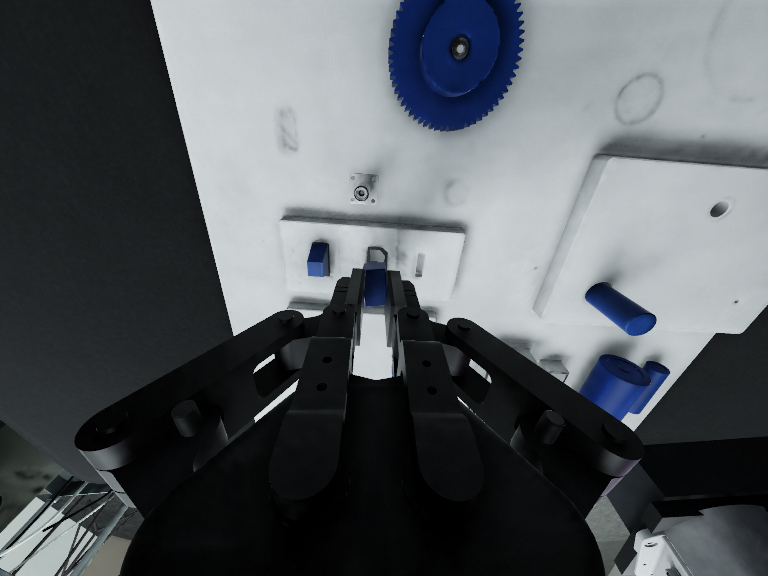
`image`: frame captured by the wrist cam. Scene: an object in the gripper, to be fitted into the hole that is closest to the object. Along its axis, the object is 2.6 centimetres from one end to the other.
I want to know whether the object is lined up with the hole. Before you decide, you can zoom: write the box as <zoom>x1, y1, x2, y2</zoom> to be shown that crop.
<zoom>310, 220, 410, 320</zoom>
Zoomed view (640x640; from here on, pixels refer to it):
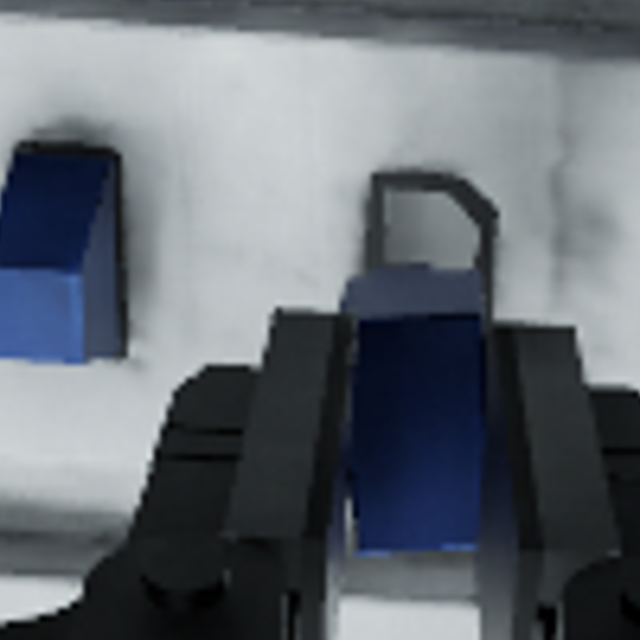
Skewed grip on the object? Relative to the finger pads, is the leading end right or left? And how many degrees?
right, 2°
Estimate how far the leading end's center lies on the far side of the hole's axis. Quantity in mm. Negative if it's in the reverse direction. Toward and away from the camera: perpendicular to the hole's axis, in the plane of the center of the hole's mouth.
2.3
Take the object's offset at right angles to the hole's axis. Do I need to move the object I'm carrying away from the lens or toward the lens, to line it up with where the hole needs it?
I need to move it toward the lens.
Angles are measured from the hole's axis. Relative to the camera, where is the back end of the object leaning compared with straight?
Toward the camera
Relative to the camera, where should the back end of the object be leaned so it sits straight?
Away from the camera
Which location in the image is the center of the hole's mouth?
[428, 275]
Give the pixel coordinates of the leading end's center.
[424, 350]
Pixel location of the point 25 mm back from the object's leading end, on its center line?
[417, 435]
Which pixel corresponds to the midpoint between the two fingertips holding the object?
[416, 459]
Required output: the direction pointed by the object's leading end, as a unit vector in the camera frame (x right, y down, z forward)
[0.00, -0.33, 0.94]
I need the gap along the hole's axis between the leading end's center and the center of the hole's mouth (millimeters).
12.8 mm
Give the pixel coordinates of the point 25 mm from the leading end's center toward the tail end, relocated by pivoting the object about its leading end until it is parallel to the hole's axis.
[414, 478]
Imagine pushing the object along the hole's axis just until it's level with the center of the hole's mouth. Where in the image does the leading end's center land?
[428, 296]
